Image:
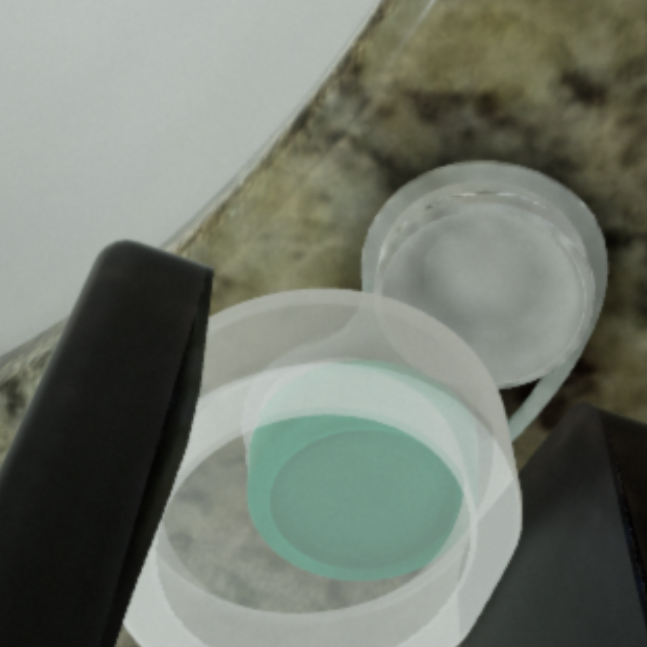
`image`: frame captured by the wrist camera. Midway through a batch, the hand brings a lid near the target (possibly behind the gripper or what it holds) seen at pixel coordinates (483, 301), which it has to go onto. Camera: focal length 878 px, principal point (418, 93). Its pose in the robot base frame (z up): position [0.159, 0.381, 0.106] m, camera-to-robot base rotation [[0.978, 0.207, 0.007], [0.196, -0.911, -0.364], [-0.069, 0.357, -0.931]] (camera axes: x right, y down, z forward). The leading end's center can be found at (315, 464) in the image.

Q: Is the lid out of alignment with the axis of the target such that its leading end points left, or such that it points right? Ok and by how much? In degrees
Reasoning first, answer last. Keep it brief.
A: Leading end at (315, 464)
10 mm back along its center line: (317, 561)
If it were straight, that would be at (289, 571)
The difference has a component of 27.0 px right
At about 14.29 px/mm, that's 27.0 / 14.29 = 1.9 mm
Its back end leans asin(1.9 / 10) = 11° that way, so its leading end points left
So: 11 degrees left
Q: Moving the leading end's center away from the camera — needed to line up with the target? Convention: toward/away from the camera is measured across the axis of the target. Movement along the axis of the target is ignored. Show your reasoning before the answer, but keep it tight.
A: Leading end at (315, 464), target at (483, 301)
Gap along the axis ≈ 36.9 mm
Pushed straight on, it lands at (370, 233)
Its miss has a component of 55.2 px towards the camera
Scale that way ≈ 7.11 px/mm
Offset = 55.2 / 7.11 = 7.8 mm
So: yes
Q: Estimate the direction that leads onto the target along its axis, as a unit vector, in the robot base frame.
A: [0.00, 0.00, -1.00]
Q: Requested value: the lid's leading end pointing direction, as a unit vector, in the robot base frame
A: [-0.18, -0.12, -0.98]
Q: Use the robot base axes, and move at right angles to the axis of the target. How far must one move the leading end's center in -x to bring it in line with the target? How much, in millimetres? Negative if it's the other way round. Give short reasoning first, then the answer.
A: Move right ≈ 14.5 mm, along [0.99, 0.11, 0.00]
Move away from the camera ≈ 7.8 mm, along [0.11, -0.99, 0.00]
x: 14.5 × 0.99 + 7.8 × 0.11 = 15.2 mm
So: -15.2
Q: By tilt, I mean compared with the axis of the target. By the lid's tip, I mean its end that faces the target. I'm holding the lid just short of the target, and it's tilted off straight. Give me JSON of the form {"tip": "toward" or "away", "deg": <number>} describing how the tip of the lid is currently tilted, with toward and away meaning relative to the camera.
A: {"tip": "away", "deg": 6}
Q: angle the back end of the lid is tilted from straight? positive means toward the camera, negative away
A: +6°
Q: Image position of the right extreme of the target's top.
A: (594, 314)
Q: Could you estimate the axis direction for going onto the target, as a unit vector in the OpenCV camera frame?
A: [0.07, -0.36, 0.93]
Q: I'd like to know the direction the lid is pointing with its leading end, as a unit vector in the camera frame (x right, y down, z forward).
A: [-0.13, -0.27, 0.95]
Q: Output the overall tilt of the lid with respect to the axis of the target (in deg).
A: 12
